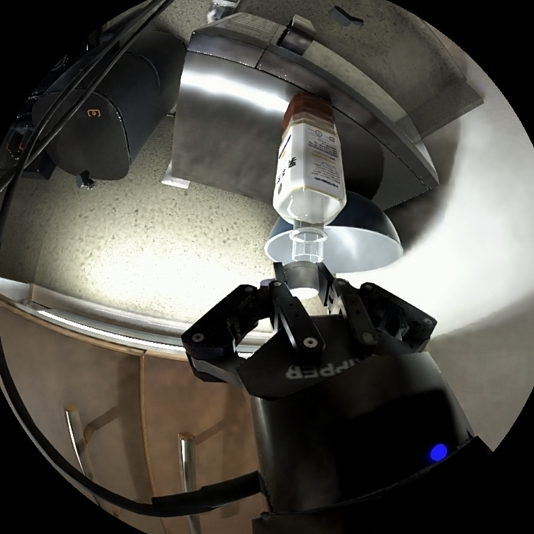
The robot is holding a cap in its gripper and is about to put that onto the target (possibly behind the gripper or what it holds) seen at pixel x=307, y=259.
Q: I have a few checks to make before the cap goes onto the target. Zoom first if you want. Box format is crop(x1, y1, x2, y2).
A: crop(240, 230, 340, 330)
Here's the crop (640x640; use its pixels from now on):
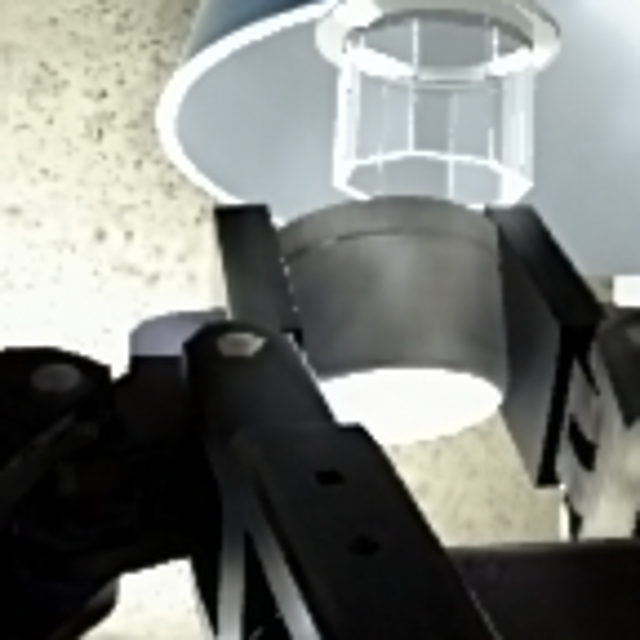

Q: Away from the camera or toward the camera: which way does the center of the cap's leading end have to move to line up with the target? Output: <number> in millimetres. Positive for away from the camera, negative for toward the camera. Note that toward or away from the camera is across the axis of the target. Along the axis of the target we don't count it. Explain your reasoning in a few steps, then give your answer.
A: Leading end at (378, 251), target at (430, 184)
Gap along the axis ≈ 8.4 mm
Pushed straight on, it lands at (382, 190)
Its miss has a component of 8.5 px away from the camera
Scale that way ≈ 2.21 px/mm
Offset = 8.5 / 2.21 = 3.8 mm
So: -3.8

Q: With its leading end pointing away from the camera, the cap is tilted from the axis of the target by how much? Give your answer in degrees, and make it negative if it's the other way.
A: 12

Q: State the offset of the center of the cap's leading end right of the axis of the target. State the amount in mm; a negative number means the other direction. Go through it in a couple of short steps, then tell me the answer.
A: Leading end at (378, 251), target at (430, 184)
Gap along the axis ≈ 8.4 mm
Pushed straight on, it lands at (382, 190)
Its miss has a component of 47.0 px left
Scale that way ≈ 7.57 px/mm
Offset = 47.0 / 7.57 = 6.2 mm
So: -6.2

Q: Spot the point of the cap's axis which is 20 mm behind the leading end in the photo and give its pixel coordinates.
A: (391, 394)

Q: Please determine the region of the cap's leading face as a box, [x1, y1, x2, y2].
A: [259, 194, 497, 299]

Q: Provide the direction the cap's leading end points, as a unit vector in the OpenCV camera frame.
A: [-0.01, -0.89, 0.45]

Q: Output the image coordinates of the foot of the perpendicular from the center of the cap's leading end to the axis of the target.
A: (426, 247)
